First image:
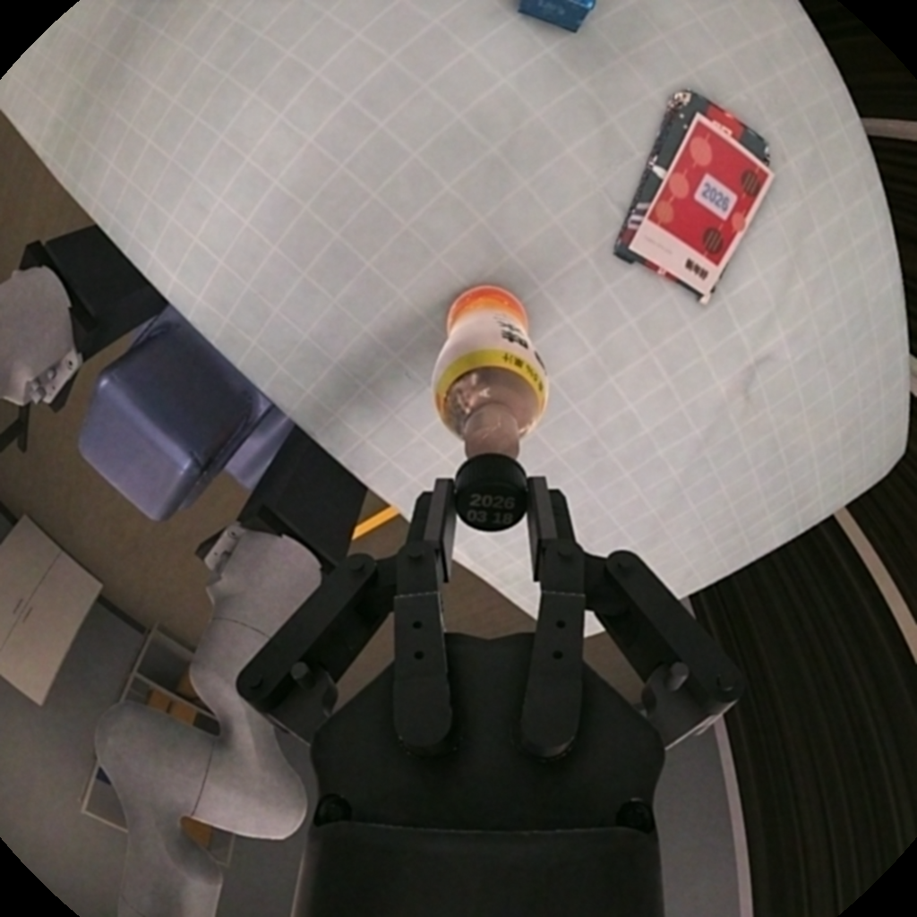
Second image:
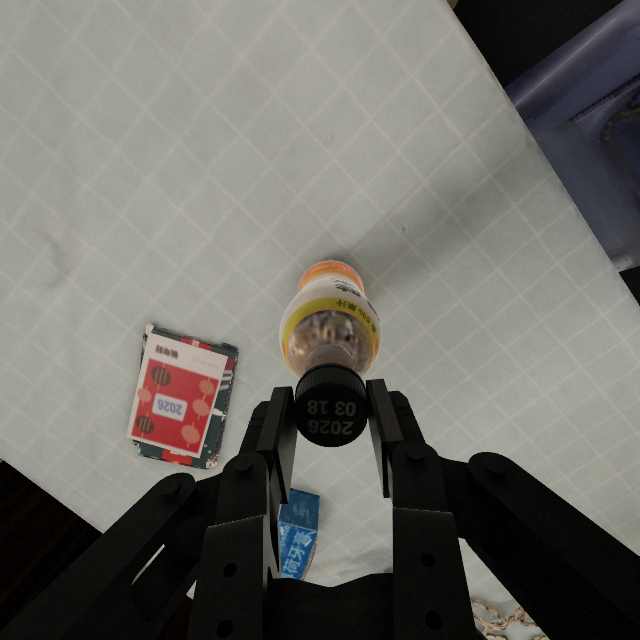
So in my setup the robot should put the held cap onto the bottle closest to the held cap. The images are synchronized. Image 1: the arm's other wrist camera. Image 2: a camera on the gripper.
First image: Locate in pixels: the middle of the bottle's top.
(492, 449)

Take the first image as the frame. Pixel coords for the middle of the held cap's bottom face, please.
(491, 481)

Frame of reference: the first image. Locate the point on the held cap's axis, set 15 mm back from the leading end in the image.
(491, 506)

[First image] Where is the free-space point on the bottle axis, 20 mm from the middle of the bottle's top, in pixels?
(492, 478)

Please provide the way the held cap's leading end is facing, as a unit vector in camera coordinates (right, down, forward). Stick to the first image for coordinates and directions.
[0.06, -0.60, 0.80]

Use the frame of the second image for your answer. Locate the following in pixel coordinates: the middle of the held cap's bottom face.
(330, 394)

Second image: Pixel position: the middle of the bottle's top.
(329, 381)

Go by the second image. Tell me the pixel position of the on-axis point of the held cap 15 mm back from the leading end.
(331, 415)

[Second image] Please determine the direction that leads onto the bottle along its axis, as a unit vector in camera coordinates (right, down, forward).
[0.03, -0.30, 0.95]

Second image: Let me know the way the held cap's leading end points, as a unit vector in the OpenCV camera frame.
[0.03, -0.31, 0.95]

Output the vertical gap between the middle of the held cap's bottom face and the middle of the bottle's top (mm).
18.5 mm

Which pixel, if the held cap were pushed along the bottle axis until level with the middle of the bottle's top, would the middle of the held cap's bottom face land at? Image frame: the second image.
(330, 375)

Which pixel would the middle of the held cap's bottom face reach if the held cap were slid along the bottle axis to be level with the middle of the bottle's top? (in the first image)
(490, 455)

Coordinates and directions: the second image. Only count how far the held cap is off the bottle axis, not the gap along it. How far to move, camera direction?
3.2 mm away from the camera.

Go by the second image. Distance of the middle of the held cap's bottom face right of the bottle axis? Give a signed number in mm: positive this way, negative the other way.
0.4
